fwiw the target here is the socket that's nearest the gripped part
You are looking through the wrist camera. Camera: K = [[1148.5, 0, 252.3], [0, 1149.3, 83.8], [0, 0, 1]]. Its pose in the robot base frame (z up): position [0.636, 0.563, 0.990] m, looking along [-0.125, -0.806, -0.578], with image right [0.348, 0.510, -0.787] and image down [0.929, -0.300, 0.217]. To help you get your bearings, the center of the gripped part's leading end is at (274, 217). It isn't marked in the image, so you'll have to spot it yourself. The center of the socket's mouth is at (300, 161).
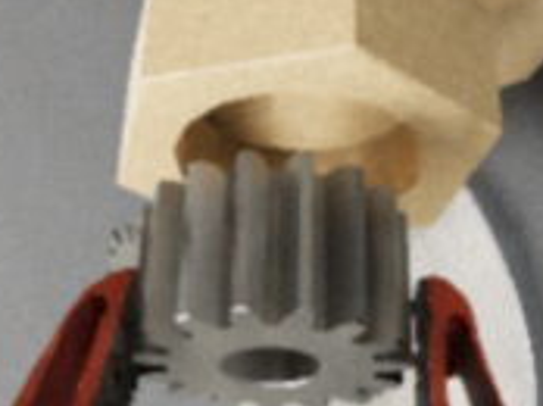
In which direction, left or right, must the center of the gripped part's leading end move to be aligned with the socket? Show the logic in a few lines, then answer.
Leading end at (274, 217), socket at (300, 161)
Gap along the axis ≈ 13.3 mm
Pushed straight in, it lands at (277, 147)
Its miss has a component of 23.2 px left
Scale that way ≈ 5.89 px/mm
Offset = 23.2 / 5.89 = 3.9 mm
=> right
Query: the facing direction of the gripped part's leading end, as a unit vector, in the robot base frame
[-0.82, -0.20, -0.54]
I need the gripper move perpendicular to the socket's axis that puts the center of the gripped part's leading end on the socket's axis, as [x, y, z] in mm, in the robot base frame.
[3.4, -1.6, -4.6]
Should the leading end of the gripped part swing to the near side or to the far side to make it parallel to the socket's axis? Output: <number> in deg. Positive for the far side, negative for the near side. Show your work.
If it were straight, the gripped part would be seen about 63° from end-on
It's seen about 62° from end-on
Its back end leans 63 - 62 = 1° to the near side, so its leading end points to the far side
=> -1
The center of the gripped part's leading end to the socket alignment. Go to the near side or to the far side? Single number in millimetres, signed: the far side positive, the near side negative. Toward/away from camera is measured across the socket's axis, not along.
4.4
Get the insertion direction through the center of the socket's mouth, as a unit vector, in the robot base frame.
[-0.82, -0.18, -0.54]
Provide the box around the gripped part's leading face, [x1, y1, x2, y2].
[145, 149, 406, 275]
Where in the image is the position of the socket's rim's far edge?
(297, 220)
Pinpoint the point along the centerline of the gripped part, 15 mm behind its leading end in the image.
(272, 303)
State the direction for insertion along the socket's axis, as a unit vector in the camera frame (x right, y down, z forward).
[0.04, -0.83, 0.56]
